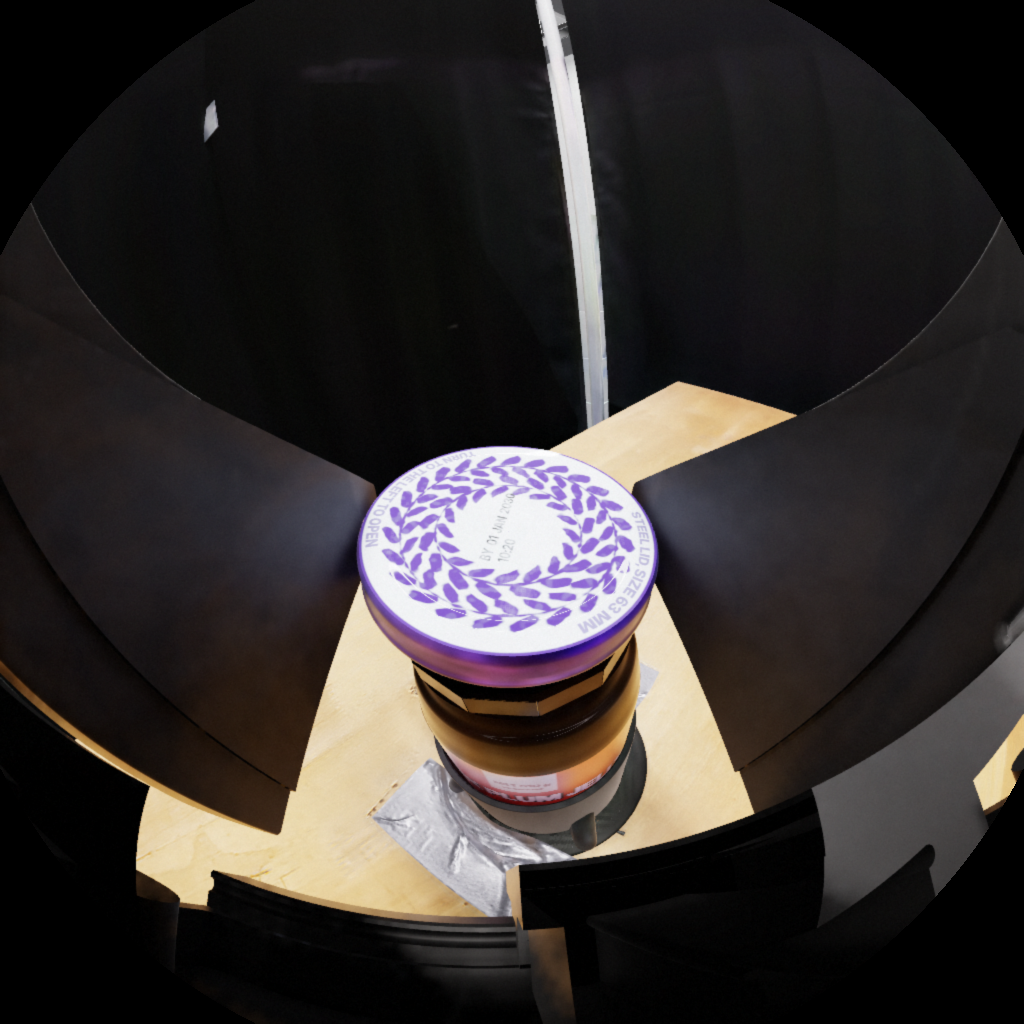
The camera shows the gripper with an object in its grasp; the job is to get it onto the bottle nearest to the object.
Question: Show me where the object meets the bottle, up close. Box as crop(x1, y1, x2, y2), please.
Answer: crop(260, 380, 710, 830)
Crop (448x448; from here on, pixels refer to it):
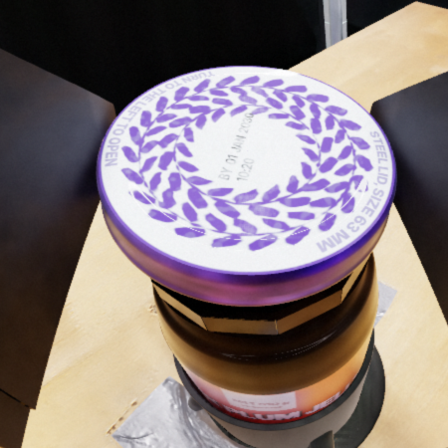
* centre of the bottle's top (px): x=253, y=215
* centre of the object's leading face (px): x=246, y=172
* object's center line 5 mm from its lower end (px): x=246, y=156
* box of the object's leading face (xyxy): [101, 90, 389, 307]
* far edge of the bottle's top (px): x=241, y=145
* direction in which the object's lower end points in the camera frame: [-0.03, 0.77, 0.64]
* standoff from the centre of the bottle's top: 14.9 mm
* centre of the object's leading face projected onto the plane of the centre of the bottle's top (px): x=253, y=215
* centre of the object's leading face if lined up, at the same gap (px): x=245, y=172

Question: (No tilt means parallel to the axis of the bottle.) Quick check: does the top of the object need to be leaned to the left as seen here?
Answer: Yes.

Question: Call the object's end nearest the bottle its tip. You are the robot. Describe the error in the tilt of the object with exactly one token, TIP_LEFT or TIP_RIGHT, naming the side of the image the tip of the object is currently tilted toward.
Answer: TIP_LEFT

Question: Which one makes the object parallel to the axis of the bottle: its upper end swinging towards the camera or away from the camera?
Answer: away

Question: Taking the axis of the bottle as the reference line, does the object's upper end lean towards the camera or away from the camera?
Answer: towards
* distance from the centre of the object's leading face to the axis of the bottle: 0.1 mm
